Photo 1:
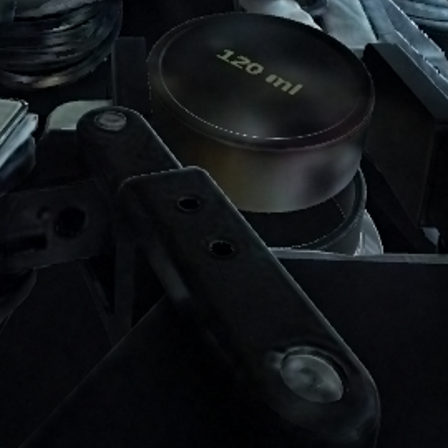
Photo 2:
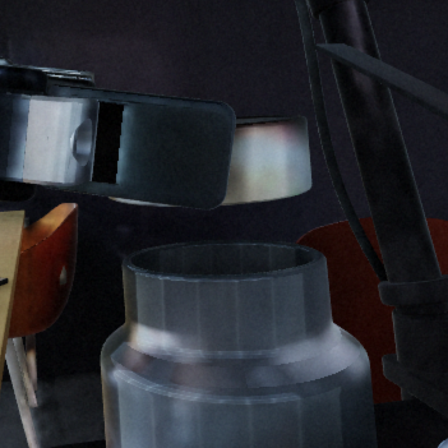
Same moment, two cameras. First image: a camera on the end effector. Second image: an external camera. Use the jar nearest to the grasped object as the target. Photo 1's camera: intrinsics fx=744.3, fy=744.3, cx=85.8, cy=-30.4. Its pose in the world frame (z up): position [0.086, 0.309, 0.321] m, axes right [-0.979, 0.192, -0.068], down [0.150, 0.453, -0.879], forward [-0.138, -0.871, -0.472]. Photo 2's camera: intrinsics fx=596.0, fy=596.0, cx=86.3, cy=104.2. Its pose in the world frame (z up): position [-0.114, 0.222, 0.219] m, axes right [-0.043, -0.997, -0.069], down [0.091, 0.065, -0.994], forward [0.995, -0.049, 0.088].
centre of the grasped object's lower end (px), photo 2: (205, 189)
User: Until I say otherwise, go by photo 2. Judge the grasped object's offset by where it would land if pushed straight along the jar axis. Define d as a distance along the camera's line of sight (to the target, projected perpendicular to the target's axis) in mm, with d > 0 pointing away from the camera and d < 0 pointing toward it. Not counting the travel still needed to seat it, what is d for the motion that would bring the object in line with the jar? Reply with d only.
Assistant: -4.3
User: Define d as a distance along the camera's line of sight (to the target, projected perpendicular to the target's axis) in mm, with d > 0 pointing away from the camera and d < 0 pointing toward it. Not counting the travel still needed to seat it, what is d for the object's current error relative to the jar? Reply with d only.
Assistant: 4.3
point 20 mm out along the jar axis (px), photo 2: (211, 169)
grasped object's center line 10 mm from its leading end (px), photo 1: (255, 95)
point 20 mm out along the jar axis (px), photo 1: (268, 107)
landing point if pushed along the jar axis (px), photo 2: (210, 251)
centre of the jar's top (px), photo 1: (264, 174)
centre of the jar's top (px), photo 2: (219, 254)
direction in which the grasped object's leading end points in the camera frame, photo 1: [-0.01, 0.88, 0.47]
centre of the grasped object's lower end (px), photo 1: (249, 130)
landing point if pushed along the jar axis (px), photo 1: (247, 180)
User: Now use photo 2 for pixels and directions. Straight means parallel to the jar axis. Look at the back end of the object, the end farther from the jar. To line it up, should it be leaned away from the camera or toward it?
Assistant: Away
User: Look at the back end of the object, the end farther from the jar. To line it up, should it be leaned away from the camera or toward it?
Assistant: Away
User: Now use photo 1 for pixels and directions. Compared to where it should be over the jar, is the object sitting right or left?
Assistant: left
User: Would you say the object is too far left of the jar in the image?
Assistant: Yes
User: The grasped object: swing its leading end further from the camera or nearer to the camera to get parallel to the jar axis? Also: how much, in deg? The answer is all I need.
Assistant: further, 1.2 degrees
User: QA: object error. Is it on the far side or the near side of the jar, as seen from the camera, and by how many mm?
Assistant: Near side, 2.8 mm
